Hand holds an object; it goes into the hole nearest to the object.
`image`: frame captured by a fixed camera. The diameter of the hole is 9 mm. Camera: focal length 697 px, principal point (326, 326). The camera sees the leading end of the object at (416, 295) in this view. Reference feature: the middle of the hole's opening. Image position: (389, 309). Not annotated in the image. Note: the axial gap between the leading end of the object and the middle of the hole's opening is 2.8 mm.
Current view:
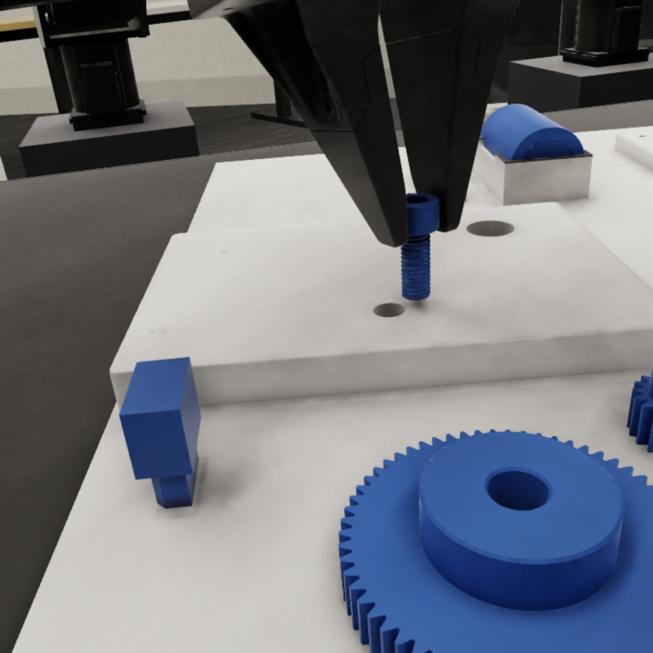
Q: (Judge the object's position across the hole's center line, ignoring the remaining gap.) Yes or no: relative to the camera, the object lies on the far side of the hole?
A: Yes

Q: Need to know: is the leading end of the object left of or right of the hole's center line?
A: Right

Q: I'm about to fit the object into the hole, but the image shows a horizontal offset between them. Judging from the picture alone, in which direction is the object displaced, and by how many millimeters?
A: Right, 8 mm.

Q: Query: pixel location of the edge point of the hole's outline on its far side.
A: (389, 302)

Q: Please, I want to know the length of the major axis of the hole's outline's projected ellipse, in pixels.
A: 31

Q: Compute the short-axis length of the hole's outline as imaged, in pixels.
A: 14

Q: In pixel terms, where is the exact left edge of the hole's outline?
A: (373, 310)

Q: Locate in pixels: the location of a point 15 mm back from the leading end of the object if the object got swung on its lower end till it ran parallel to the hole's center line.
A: (415, 245)

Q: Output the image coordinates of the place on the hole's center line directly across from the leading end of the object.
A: (389, 300)

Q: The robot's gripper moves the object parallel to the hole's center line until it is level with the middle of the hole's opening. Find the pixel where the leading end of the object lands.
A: (416, 303)
